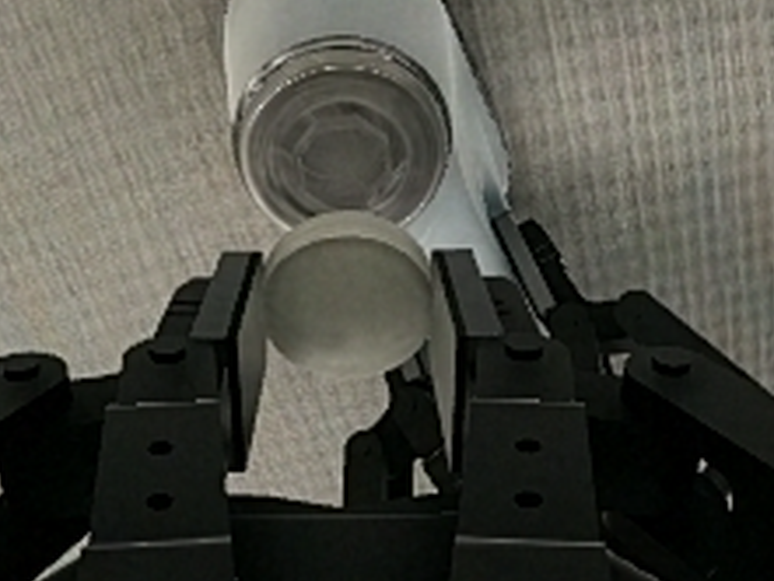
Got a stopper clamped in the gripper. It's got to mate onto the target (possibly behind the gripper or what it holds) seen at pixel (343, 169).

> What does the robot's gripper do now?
Shift the stopper 6.9 mm further from the camera. Then slide it straight on.
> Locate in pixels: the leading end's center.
(347, 285)
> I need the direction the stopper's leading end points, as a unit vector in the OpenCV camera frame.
[-0.01, -0.40, 0.92]
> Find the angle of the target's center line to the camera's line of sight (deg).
26
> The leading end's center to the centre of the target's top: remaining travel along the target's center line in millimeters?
61.3 mm
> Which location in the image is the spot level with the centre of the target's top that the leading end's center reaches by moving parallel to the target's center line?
(341, 143)
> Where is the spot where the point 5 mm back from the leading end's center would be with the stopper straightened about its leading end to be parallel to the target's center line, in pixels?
(347, 301)
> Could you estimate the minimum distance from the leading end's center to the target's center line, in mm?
6.9
